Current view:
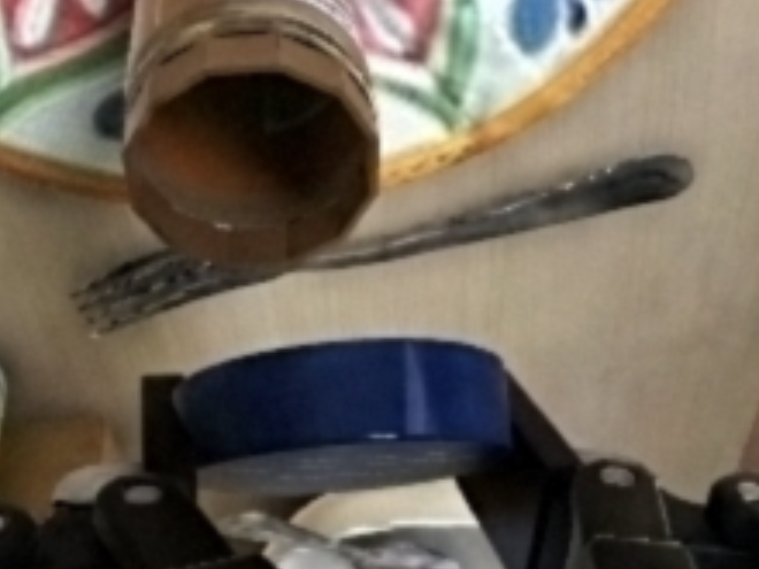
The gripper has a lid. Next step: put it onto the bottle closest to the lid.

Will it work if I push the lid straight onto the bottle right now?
No. Swing the lid's tail end 27 degrees toward the camera, pivoting on its leading end. Move the lid 11.6 mm left and 11.9 mm toward the camera. Then guide it straight on.
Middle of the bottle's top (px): (252, 175)
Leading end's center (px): (339, 384)
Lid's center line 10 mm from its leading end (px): (344, 449)
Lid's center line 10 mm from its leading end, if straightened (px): (343, 436)
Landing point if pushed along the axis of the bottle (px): (322, 223)
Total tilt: 27 degrees
